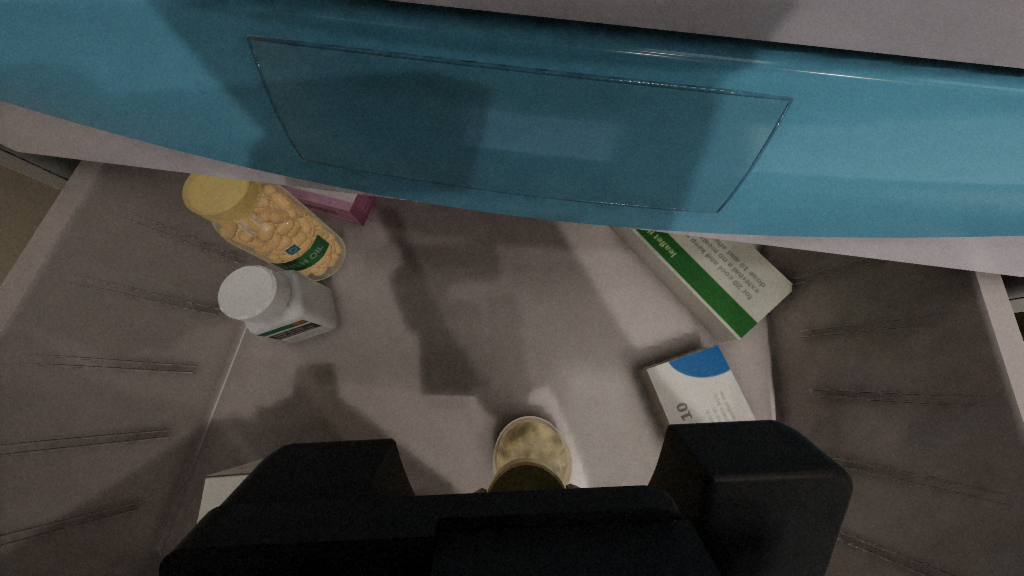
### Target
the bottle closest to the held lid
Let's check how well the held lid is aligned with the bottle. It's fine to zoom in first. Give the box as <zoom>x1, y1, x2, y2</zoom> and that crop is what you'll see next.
<zoom>420, 386, 610, 576</zoom>
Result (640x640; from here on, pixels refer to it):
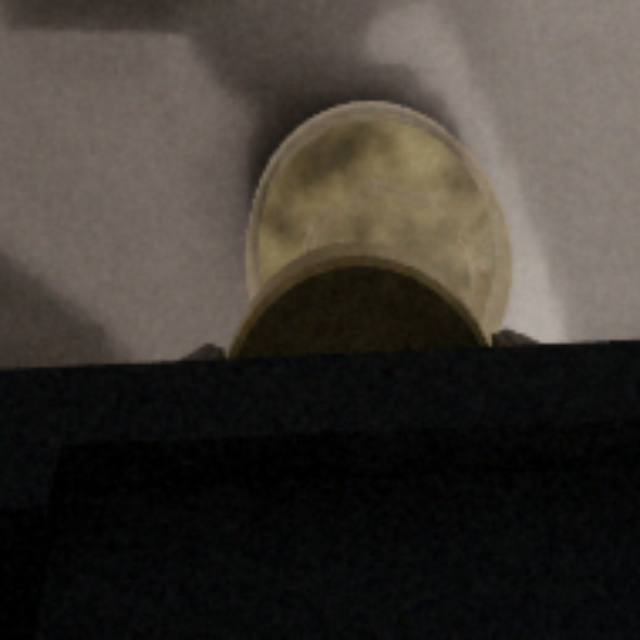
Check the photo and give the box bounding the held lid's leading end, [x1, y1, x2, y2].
[223, 241, 495, 558]
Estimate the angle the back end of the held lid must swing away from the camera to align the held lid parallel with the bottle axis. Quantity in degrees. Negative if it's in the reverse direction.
1
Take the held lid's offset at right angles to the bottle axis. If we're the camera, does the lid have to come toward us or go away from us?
toward us
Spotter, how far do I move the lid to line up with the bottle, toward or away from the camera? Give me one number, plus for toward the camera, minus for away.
+5.0 mm
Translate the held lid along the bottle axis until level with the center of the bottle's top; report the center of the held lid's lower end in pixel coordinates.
(351, 343)
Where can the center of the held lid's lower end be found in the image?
(359, 393)
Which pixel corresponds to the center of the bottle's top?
(391, 293)
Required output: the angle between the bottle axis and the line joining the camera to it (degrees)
14
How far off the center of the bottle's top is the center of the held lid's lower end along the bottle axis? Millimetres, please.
Unclear from nearly end-on: roughly 17 to 37 mm. A look from the side would help.
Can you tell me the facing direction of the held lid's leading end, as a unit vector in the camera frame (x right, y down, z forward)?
[0.01, 0.30, 0.95]
